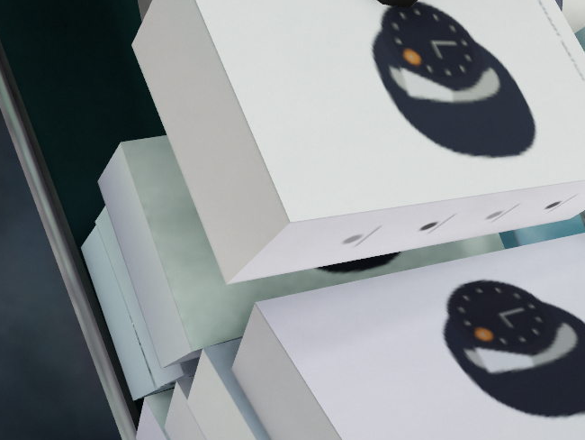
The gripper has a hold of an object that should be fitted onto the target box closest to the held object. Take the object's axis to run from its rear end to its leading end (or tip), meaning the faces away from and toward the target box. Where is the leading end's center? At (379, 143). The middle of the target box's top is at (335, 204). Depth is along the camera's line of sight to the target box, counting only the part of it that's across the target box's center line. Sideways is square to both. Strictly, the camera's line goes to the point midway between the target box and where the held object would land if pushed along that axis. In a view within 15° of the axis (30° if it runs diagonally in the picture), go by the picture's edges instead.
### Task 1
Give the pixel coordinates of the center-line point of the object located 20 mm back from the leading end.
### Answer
(418, 106)
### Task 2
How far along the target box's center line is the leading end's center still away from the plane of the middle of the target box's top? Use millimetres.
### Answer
44 mm
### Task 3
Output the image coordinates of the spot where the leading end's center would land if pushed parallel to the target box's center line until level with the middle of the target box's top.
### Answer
(313, 194)
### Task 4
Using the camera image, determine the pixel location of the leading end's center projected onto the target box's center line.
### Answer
(405, 156)
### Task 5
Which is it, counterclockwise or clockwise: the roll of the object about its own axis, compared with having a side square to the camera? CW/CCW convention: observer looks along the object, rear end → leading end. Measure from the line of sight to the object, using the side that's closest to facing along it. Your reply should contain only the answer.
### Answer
Clockwise
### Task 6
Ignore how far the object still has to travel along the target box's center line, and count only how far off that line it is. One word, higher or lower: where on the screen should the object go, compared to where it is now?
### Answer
lower
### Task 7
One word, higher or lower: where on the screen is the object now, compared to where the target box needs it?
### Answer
higher
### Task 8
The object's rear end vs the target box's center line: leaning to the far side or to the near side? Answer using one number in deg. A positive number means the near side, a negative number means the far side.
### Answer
-7.8
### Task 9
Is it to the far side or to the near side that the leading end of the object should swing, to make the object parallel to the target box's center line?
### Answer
Far side
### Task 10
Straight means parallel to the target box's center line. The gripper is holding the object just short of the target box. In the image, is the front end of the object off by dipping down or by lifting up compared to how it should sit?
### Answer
down
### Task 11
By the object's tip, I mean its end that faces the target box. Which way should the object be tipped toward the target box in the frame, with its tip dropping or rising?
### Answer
rising
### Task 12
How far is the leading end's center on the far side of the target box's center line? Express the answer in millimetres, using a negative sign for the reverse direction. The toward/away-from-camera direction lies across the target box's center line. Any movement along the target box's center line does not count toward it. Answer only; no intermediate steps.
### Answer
-6
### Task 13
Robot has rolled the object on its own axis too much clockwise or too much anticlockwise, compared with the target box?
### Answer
clockwise
